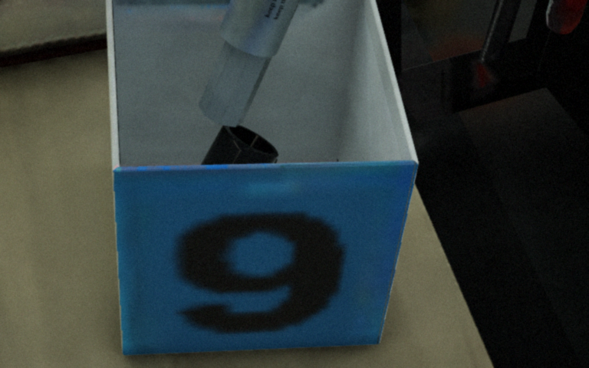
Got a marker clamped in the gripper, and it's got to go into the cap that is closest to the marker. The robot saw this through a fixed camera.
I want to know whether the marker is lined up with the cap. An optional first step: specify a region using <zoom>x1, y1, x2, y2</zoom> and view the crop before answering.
<zoom>110, 0, 360, 250</zoom>
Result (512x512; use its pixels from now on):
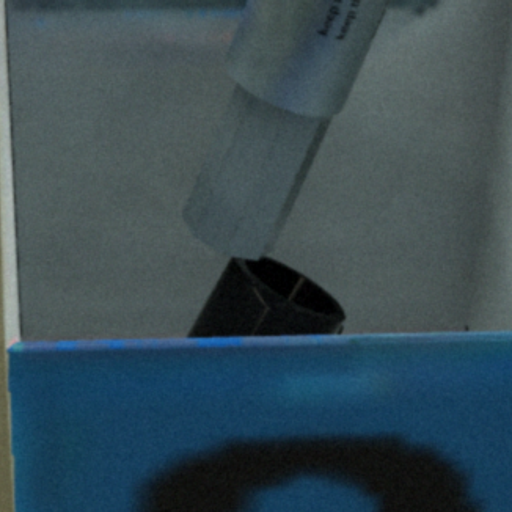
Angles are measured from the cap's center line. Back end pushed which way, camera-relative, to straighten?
Away from the camera.
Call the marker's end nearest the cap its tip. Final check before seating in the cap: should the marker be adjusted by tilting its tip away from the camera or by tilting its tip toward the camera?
It should be adjusted by tilting its tip 12.8° toward the camera.
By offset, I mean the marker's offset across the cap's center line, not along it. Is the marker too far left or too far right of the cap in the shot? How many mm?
Left, 14 mm
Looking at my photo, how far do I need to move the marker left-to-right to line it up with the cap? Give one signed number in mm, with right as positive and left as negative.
+14 mm
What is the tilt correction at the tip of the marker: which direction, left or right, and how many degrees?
Left, 5.7°
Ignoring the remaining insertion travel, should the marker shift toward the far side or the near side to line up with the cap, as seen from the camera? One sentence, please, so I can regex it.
It should shift toward the far side.
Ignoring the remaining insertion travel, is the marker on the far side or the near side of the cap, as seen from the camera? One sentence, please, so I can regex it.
It is on the near side.
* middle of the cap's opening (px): x=290, y=285
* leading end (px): x=227, y=232
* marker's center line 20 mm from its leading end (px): x=271, y=131
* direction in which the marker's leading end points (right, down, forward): [-0.38, 0.79, 0.48]
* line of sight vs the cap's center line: 75.1°
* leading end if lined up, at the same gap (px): x=303, y=263
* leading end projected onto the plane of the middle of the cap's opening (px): x=214, y=255
